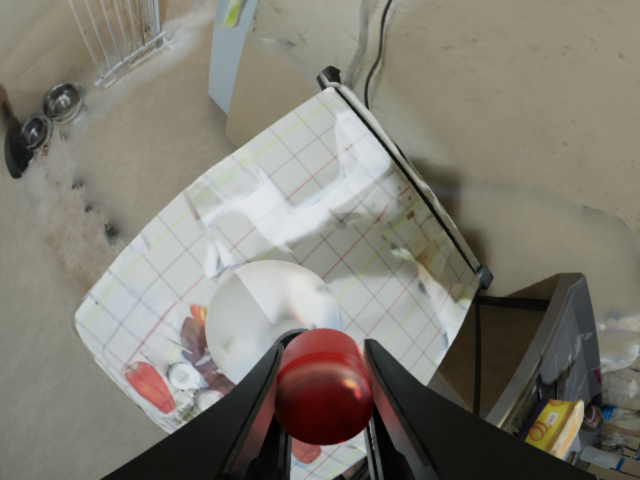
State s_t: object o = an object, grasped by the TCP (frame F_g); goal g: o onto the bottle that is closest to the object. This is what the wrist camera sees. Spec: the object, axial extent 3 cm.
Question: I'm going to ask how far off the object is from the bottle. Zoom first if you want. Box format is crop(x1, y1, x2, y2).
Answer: crop(210, 270, 420, 480)
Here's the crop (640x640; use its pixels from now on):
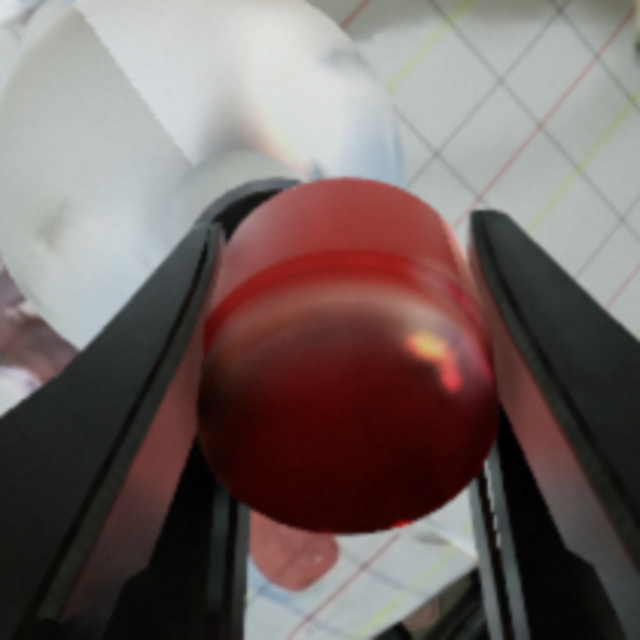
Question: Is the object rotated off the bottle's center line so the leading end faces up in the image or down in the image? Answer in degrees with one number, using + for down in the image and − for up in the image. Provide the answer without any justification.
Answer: -5
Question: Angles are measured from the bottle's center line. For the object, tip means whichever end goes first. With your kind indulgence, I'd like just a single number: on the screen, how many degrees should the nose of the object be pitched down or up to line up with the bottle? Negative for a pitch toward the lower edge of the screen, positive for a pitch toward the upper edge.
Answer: -5°
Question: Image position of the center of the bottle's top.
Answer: [272, 266]
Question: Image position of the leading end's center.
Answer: [344, 288]
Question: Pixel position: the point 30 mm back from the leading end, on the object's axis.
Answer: [349, 439]
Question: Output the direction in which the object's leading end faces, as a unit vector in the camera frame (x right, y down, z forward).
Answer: [0.00, -0.02, 1.00]
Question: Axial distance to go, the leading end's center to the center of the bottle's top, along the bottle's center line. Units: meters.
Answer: 0.0088 m
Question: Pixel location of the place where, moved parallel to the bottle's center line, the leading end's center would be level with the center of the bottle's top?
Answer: [318, 264]
